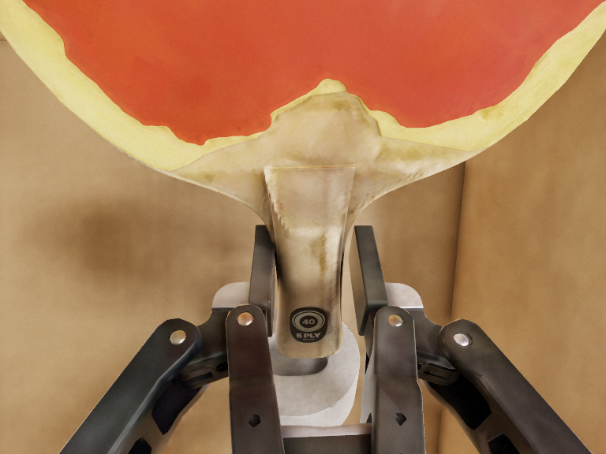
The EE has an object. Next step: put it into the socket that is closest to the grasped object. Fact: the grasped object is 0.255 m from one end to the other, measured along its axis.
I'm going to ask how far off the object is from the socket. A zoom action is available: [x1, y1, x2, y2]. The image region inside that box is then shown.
[90, 104, 440, 454]
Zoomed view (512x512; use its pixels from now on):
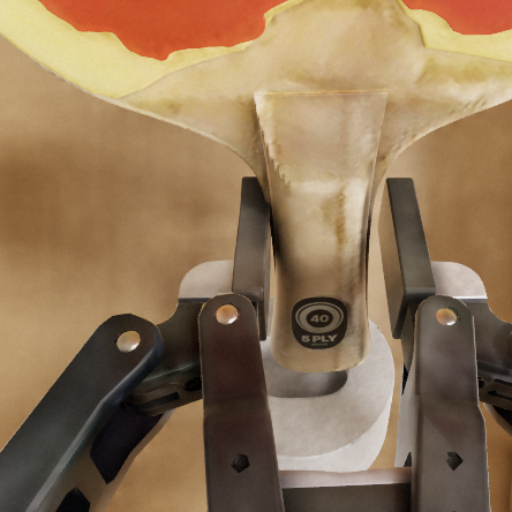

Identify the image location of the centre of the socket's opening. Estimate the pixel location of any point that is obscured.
[300, 364]

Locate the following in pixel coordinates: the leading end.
[320, 340]

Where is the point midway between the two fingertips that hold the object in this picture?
[326, 201]

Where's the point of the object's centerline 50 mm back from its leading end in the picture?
[324, 241]

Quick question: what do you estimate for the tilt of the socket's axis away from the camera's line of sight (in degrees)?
34 degrees

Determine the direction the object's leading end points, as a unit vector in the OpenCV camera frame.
[-0.01, 0.73, 0.68]

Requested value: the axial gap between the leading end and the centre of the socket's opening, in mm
14 mm

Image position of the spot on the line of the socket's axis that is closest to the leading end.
[299, 339]

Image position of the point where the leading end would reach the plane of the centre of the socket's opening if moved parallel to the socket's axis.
[319, 366]

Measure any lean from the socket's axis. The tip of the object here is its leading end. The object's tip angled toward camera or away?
away

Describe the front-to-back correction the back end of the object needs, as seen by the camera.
Leaning away from the camera

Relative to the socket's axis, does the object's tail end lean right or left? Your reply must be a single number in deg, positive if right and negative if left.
1

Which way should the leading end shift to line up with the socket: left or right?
left

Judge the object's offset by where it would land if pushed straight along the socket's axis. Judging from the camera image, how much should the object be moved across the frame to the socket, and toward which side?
7 mm toward the left

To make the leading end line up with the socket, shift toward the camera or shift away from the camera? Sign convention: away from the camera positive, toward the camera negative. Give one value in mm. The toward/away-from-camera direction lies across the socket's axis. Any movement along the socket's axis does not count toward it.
1

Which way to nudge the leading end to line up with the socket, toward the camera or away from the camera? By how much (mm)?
away, 1 mm

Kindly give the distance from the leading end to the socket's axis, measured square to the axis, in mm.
7 mm
